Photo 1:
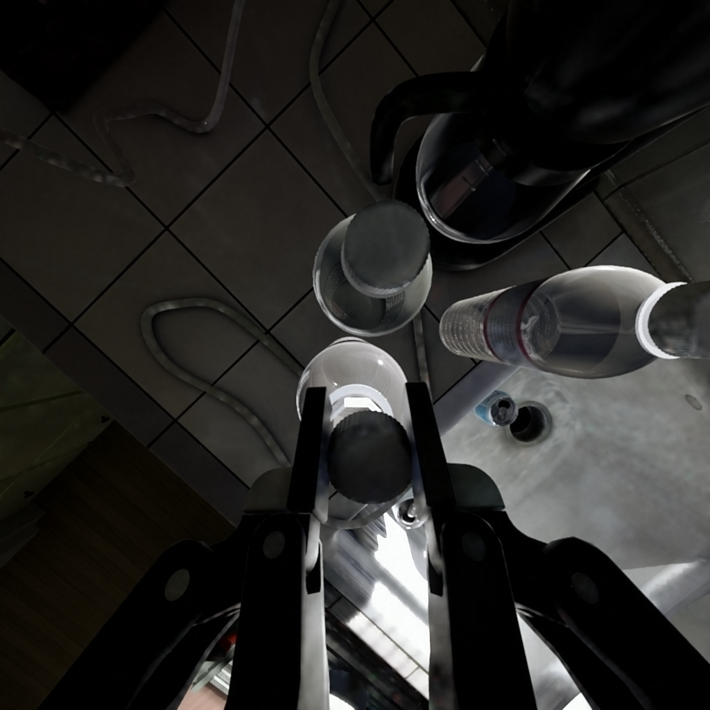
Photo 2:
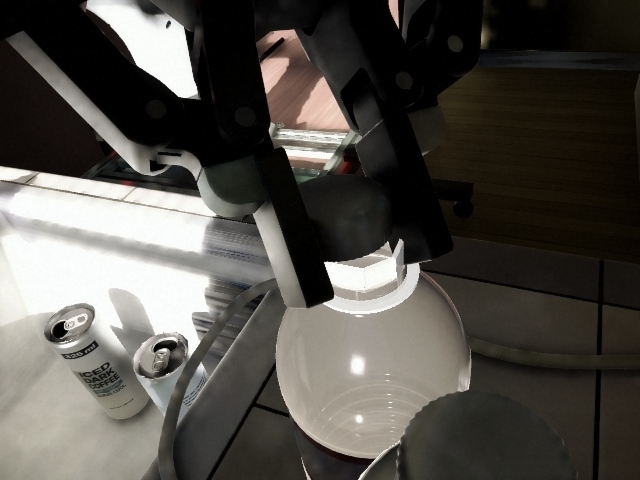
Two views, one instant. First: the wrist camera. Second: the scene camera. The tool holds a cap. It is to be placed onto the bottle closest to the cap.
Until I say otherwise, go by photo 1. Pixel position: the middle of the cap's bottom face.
[369, 447]
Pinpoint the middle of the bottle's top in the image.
[356, 433]
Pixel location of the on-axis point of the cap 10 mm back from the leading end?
[369, 465]
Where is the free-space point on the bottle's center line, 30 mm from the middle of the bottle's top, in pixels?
[362, 485]
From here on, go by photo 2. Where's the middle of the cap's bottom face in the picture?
[337, 232]
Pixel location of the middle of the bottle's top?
[360, 241]
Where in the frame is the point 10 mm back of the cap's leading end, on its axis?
[334, 200]
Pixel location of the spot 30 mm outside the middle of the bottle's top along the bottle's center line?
[350, 143]
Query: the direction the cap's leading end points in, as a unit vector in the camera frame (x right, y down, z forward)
[0.10, 0.85, 0.52]
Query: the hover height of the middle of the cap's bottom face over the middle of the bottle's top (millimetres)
2.0
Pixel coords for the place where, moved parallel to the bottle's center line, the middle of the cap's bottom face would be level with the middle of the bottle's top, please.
[338, 238]
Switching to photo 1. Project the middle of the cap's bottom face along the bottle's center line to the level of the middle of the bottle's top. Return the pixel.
[368, 444]
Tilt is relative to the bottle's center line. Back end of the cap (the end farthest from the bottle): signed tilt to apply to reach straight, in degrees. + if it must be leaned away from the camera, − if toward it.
-5°
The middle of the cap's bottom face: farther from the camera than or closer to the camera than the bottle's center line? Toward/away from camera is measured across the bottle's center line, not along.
Farther
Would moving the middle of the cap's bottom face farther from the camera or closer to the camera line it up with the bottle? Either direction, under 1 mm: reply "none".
Closer
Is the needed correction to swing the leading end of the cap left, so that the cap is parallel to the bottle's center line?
Yes
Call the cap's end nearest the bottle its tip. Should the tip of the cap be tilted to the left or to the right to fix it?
The tip should be tilted to the left.
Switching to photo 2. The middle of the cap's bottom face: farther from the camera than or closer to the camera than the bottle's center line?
Farther
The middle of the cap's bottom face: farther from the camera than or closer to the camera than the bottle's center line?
Farther
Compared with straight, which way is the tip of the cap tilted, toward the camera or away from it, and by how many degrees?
Toward the camera, 7°
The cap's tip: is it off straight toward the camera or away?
Toward, by 7°.
